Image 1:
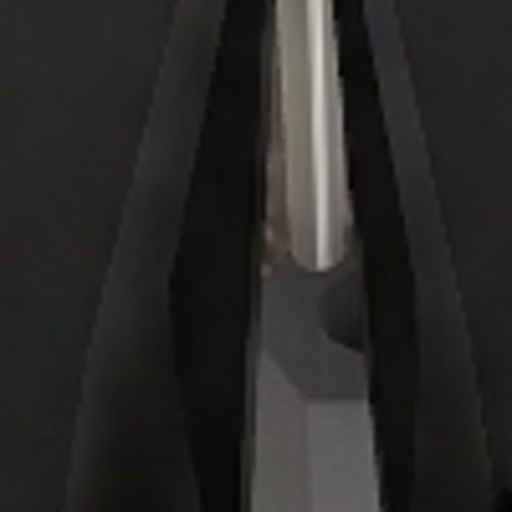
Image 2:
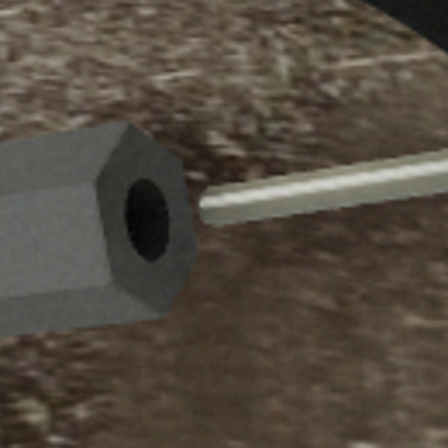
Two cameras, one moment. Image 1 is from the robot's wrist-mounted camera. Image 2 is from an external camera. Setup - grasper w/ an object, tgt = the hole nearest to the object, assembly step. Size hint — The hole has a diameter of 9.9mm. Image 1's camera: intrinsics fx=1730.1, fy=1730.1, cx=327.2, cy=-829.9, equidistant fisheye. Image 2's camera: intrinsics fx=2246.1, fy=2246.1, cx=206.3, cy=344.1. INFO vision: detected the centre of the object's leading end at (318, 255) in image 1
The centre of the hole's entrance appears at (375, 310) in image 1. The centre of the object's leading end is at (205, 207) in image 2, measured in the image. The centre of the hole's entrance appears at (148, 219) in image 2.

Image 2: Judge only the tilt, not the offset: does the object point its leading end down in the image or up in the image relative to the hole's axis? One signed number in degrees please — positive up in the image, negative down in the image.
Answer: 0

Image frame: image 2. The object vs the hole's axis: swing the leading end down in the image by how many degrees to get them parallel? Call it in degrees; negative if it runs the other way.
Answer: 0

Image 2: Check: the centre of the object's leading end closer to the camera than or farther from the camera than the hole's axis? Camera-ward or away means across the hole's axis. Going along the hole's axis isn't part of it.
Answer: Farther

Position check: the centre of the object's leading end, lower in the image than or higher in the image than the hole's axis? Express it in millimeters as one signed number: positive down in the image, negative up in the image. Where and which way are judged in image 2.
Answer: -0.4
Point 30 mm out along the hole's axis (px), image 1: (378, 76)
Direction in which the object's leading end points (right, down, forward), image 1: [0.02, 0.97, 0.26]
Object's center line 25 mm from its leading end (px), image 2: (396, 178)
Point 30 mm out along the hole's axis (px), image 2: (378, 186)
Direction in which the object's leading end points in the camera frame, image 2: [-0.86, 0.10, 0.50]
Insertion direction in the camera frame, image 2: [-0.86, 0.09, 0.51]
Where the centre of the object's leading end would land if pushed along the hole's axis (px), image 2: (171, 212)
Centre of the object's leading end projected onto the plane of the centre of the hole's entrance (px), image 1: (319, 287)
